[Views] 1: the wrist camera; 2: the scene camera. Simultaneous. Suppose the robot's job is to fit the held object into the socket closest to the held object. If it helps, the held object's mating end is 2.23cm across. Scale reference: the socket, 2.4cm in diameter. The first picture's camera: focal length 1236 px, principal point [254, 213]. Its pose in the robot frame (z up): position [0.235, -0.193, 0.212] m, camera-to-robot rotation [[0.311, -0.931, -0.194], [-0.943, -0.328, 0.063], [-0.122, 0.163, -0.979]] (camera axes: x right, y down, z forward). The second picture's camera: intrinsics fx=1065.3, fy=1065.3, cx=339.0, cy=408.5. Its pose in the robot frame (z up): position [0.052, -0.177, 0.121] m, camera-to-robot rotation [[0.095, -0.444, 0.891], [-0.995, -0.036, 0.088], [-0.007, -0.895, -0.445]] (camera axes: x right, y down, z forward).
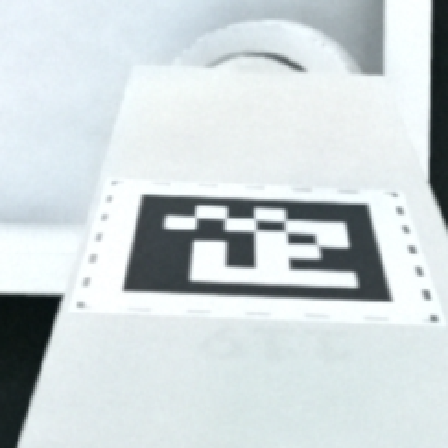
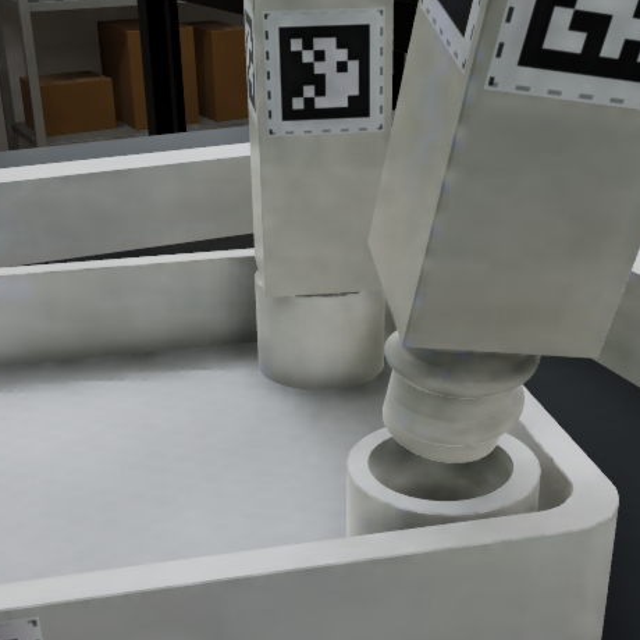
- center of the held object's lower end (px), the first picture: [251, 123]
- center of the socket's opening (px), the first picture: [254, 133]
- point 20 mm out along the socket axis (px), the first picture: [235, 148]
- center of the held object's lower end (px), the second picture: [439, 427]
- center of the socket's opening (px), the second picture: [440, 462]
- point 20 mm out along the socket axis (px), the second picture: [444, 354]
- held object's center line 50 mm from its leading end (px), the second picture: [519, 152]
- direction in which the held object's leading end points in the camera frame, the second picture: [-0.17, 0.79, 0.59]
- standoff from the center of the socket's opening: 6 mm
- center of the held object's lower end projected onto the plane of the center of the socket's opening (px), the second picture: [438, 456]
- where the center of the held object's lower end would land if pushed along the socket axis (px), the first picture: [256, 120]

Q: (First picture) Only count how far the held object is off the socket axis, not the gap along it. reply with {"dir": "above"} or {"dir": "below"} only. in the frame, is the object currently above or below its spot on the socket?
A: {"dir": "above"}

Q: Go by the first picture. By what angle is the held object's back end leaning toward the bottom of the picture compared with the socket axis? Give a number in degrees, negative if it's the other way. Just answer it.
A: 13

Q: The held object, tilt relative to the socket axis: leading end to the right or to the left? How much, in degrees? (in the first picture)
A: left, 8°

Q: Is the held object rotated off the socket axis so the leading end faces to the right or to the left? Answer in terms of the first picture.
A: left

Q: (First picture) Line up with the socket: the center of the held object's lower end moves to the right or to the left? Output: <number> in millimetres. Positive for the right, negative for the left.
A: 0
